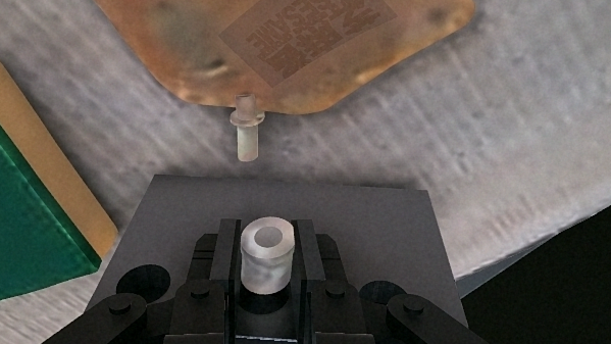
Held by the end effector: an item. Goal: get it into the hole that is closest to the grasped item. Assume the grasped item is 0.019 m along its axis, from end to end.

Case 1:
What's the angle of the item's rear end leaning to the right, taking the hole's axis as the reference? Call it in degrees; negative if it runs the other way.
3

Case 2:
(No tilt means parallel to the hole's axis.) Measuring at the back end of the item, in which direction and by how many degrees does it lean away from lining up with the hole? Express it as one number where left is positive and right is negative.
-3°

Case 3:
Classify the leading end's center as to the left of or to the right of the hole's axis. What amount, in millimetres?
1 mm right

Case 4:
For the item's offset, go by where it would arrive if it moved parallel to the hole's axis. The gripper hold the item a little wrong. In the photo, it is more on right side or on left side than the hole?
Right side

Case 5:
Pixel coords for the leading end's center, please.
(264, 277)

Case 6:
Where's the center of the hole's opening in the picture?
(262, 292)

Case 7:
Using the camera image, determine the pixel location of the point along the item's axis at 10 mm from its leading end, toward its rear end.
(266, 255)

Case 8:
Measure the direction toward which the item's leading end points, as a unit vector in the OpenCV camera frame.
[-0.07, 0.83, 0.55]

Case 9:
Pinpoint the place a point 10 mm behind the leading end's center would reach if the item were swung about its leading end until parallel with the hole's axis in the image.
(264, 254)

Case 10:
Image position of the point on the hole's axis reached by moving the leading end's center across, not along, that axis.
(262, 275)

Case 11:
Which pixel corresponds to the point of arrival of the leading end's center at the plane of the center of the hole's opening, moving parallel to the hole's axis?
(264, 294)

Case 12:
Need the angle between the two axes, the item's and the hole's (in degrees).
3
